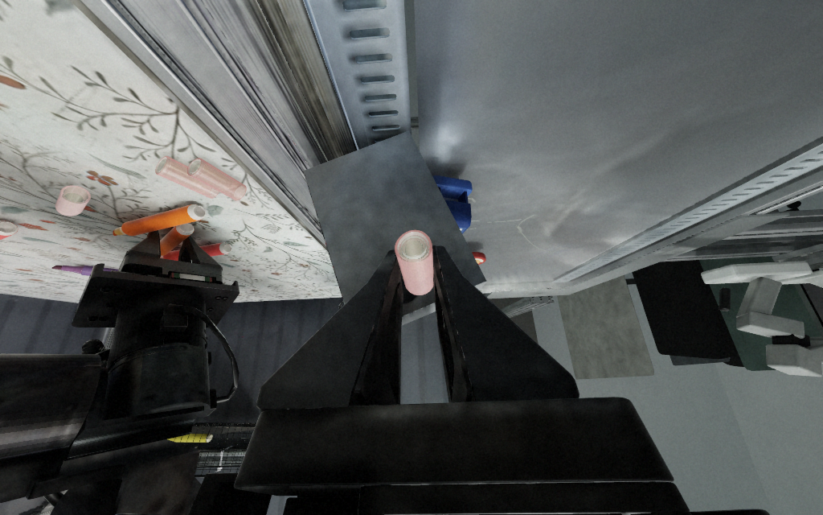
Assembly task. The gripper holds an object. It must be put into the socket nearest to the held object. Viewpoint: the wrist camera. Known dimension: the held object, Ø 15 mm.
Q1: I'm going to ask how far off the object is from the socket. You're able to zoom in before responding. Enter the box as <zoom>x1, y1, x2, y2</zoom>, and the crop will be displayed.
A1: <zoom>330, 220, 450, 340</zoom>
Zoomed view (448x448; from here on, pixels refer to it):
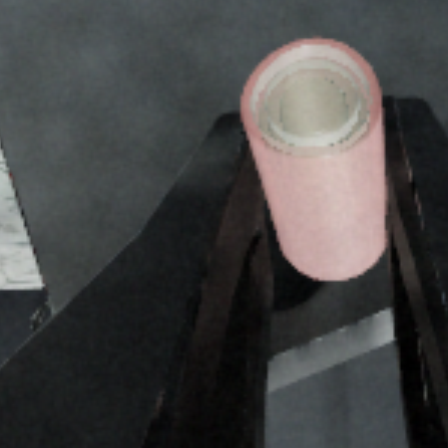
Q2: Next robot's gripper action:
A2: Tilt the object's tail end 9.7° toward the bottom of the picture, pivoting on its leading end. Shift the object 9.3 mm to the left. Then guide it straight in.
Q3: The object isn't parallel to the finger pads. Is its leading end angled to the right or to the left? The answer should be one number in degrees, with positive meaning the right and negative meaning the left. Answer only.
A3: -0.1
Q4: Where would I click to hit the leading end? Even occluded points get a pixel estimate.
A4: [333, 229]
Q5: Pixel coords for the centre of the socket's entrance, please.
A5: [269, 247]
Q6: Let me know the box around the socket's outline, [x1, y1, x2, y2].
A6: [205, 185, 334, 312]
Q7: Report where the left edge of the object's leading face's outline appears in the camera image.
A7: [278, 230]
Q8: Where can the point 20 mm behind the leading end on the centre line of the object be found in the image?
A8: [322, 162]
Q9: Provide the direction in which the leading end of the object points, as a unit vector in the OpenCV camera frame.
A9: [0.09, 0.48, 0.87]
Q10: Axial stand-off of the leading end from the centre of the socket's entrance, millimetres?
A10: Hard to tell from nearly end-on: about 0 to 15 mm. A look from the side would settle it.
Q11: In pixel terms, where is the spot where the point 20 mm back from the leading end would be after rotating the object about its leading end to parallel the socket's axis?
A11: [324, 188]
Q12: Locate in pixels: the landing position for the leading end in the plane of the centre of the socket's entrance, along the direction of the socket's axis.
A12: [335, 239]
